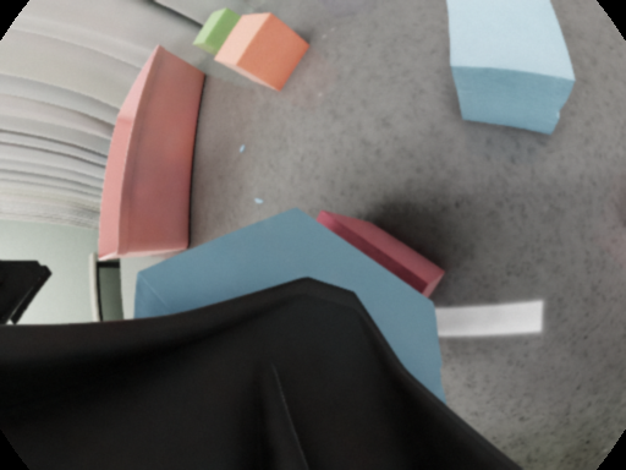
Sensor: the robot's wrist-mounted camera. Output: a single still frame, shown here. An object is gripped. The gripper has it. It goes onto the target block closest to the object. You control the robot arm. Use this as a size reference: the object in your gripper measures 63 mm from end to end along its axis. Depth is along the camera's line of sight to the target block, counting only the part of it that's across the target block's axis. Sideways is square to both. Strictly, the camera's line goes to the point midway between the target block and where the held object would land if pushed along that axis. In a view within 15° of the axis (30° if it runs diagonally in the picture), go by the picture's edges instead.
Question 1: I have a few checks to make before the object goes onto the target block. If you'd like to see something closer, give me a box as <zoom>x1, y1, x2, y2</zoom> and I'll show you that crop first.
<zoom>140, 120, 480, 460</zoom>
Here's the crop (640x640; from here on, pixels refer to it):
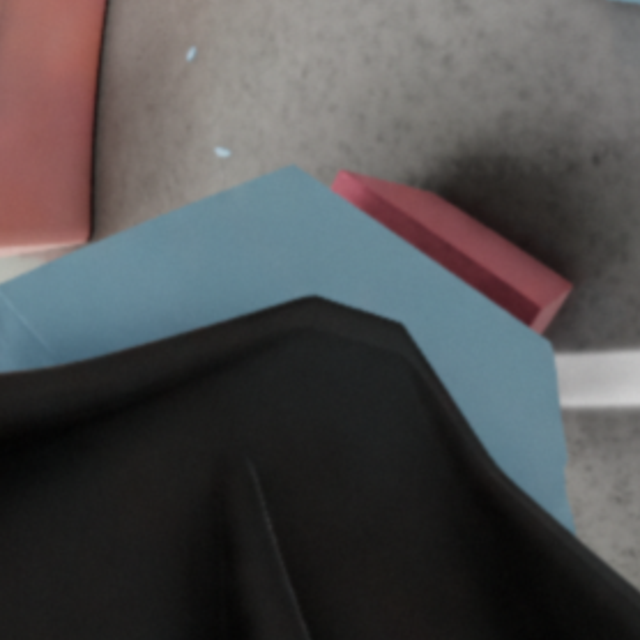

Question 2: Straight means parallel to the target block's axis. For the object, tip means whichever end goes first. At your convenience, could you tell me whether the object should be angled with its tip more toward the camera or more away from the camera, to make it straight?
Toward

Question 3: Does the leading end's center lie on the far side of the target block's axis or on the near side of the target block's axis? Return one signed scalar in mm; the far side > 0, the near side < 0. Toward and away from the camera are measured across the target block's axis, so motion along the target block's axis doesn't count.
-3.0

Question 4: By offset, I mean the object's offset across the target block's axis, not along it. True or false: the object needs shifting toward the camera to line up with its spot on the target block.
False
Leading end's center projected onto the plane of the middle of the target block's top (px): (384, 349)

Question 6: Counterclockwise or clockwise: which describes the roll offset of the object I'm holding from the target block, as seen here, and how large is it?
Clockwise, 6°.

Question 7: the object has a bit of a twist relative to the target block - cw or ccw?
cw
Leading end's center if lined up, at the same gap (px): (322, 347)
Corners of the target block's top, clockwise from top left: (338, 165), (544, 308), (394, 496), (245, 346)

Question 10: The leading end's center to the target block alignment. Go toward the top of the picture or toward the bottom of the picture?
Up

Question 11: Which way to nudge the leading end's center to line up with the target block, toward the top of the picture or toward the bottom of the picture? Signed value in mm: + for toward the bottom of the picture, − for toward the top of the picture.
-4.7
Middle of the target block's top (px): (368, 334)

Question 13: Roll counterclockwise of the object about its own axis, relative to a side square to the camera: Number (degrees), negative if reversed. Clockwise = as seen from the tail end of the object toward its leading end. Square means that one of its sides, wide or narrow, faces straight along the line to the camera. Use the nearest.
-5
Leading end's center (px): (340, 365)
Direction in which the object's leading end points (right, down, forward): [0.34, -0.23, 0.91]

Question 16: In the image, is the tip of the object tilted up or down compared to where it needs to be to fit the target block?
up

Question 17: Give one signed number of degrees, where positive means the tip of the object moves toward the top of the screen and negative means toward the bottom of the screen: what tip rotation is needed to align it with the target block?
-21
